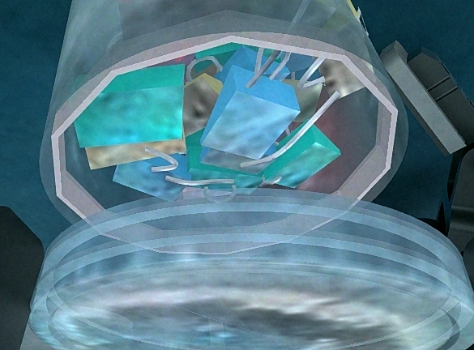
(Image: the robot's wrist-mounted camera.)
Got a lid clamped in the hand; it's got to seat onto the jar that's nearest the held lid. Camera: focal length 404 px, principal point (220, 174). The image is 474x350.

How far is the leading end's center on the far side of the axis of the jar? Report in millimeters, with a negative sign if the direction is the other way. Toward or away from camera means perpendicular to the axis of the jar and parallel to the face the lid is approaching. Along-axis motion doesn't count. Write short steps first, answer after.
Leading end at (246, 298), jar at (226, 181)
Gap along the axis ≈ 29.3 mm
Pushed straight on, it lands at (233, 203)
Its miss has a component of 22.3 px to the far side
Scale that way ≈ 1.89 px/mm
Offset = 22.3 / 1.89 = 11.8 mm
Answer: +11.8

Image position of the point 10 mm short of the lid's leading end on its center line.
(247, 338)

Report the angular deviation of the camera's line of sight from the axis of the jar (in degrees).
55°

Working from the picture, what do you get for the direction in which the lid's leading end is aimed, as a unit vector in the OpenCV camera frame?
[0.03, -0.80, 0.59]
